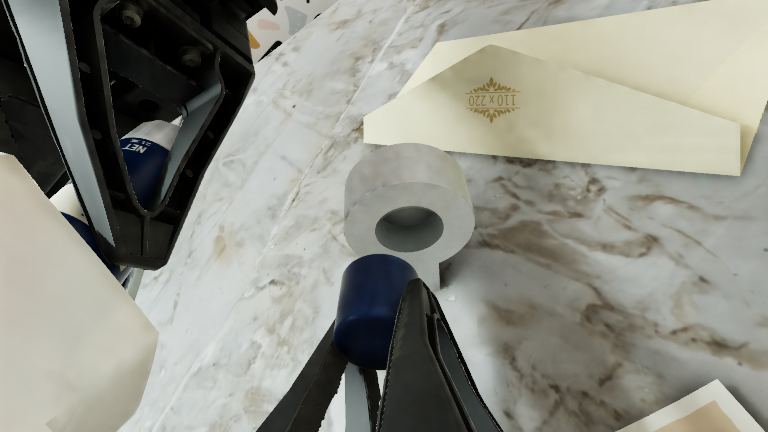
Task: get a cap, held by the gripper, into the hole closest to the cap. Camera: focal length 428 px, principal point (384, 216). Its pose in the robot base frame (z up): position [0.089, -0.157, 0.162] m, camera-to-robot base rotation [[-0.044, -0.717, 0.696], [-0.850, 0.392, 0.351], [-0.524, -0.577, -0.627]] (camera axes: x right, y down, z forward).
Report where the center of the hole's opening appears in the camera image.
(409, 230)
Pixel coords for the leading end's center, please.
(380, 283)
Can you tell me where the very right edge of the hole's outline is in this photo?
(443, 227)
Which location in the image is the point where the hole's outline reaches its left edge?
(375, 233)
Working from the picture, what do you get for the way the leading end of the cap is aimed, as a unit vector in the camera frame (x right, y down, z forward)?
[0.03, -0.57, 0.82]
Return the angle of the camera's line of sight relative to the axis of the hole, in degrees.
48
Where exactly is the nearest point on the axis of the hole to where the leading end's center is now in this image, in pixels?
(416, 296)
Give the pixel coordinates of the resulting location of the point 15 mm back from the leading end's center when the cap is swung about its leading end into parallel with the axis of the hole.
(382, 323)
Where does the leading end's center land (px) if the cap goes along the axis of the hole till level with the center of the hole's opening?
(377, 216)
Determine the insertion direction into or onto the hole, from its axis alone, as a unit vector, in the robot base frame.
[1.00, 0.00, 0.00]
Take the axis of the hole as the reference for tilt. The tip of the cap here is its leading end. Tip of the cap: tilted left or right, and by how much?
Right by 3°
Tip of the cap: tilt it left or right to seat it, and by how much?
Left by 3°
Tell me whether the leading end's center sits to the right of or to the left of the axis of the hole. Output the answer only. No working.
left
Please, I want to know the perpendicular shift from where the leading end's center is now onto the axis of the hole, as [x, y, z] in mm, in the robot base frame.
[0.0, -6.3, -13.8]
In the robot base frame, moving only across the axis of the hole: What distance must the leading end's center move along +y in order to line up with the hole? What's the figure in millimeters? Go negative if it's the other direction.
-6
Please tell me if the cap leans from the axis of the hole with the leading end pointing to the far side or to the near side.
far side
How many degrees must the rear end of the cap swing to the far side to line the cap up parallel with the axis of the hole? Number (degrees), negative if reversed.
+11
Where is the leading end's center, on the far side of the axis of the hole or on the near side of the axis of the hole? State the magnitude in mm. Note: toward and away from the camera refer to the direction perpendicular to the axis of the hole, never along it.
9 mm to the near side
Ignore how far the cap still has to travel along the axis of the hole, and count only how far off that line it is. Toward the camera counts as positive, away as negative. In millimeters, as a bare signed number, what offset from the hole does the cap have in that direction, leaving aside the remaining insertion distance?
9
